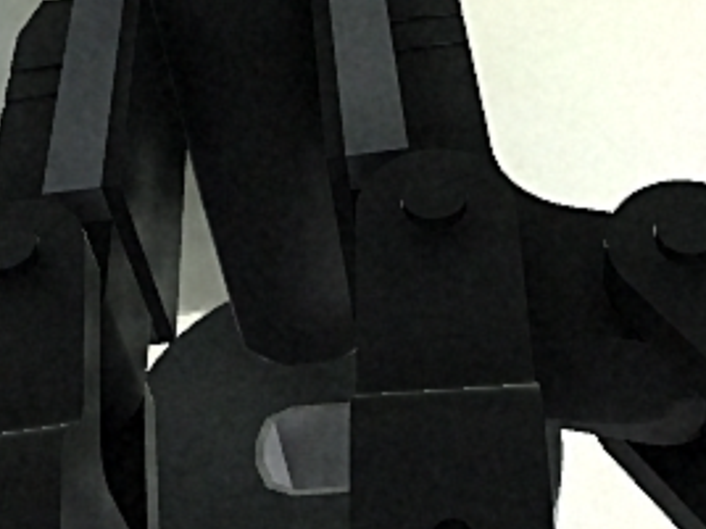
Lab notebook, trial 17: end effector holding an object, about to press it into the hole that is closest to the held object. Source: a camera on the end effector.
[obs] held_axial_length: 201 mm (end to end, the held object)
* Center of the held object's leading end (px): [310, 342]
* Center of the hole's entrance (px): [334, 447]
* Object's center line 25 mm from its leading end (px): [280, 207]
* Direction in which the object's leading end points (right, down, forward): [0.14, 0.67, 0.73]
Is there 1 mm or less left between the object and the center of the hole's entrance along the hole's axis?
No
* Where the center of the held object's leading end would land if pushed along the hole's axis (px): [321, 396]
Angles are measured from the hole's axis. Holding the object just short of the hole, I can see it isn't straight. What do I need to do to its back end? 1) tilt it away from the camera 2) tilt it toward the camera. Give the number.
2
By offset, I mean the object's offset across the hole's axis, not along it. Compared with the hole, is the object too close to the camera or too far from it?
Too far
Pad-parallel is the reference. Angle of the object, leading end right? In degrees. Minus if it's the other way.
0
